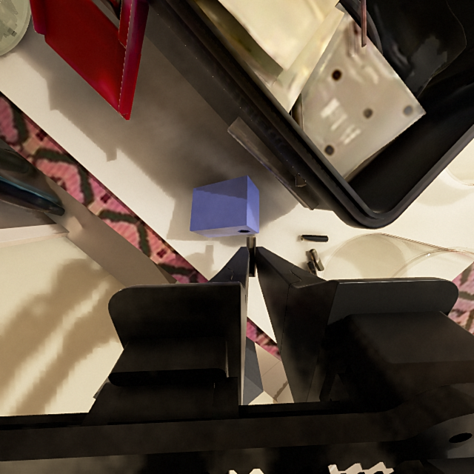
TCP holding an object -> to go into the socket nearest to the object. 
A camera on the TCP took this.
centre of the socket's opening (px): (243, 231)
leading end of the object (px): (251, 236)
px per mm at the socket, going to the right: 1.5
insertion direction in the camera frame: [0.03, -0.98, 0.21]
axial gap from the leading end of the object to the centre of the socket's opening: 3 mm
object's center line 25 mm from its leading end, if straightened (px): (250, 275)
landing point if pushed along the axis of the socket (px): (251, 232)
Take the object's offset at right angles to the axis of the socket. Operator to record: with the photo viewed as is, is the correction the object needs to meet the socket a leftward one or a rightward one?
Leftward
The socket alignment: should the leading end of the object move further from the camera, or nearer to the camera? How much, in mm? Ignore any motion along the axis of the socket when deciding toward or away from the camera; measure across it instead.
Unclear from this view: probably between 12 mm nearer and 0 mm. A closer look or another angle would help.
